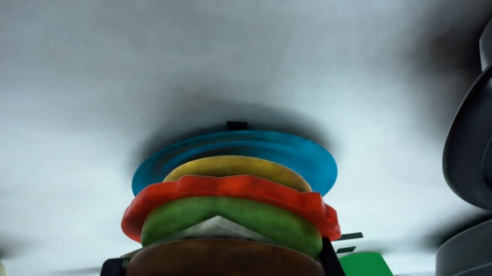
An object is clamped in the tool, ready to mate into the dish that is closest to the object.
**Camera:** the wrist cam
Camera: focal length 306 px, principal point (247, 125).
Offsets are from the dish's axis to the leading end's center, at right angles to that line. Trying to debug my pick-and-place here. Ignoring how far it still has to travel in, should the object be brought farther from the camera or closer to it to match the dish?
Farther

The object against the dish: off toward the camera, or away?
toward the camera

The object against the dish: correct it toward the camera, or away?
away

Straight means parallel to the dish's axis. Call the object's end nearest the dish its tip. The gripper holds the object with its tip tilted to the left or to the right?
The tip is tilted to the right.

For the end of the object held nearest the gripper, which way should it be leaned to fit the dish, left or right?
right

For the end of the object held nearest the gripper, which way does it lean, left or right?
left
